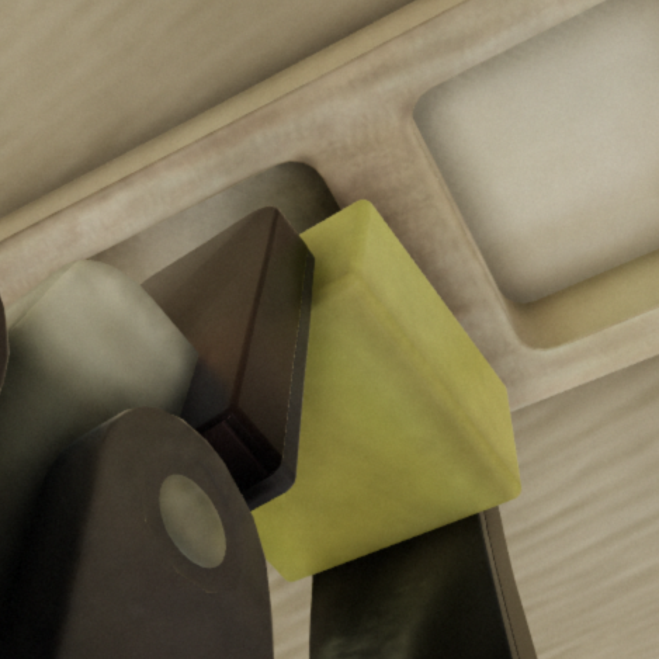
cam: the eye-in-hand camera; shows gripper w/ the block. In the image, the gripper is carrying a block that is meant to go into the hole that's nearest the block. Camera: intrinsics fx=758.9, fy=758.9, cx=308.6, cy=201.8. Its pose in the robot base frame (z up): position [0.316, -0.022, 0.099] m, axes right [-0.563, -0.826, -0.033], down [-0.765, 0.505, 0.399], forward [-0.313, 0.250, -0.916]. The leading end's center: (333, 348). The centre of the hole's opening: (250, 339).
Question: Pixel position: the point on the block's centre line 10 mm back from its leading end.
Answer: (324, 403)
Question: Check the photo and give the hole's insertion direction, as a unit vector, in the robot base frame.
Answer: [0.00, 0.00, -1.00]
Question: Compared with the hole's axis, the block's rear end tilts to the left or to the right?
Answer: Left
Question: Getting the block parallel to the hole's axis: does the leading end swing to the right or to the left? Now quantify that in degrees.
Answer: Left, 5 degrees
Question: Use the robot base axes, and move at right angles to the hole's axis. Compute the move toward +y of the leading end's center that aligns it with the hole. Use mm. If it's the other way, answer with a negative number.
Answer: 11
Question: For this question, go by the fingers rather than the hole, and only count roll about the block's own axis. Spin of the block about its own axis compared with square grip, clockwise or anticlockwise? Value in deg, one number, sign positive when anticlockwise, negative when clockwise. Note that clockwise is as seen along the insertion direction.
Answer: 1
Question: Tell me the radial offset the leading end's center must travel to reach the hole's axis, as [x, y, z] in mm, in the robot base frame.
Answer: [3.8, 10.7, 0.0]
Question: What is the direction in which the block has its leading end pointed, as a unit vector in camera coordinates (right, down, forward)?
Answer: [0.13, -0.44, 0.89]
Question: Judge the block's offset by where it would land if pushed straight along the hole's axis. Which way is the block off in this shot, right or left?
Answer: It's off to the right.
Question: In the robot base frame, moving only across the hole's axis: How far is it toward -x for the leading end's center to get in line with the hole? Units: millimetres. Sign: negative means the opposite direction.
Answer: -4
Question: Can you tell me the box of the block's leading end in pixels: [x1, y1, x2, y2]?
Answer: [161, 192, 509, 475]
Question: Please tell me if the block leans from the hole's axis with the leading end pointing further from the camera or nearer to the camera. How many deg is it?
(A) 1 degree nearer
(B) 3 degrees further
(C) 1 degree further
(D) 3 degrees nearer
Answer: D
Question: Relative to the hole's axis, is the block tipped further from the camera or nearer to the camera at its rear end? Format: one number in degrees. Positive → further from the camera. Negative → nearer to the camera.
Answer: 3
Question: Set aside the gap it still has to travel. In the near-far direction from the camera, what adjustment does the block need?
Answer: Move it farther from the camera.
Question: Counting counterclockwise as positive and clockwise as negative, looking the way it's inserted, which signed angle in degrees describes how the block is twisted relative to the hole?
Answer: 8°
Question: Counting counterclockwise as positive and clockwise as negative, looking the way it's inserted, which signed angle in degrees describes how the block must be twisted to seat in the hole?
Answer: -8°
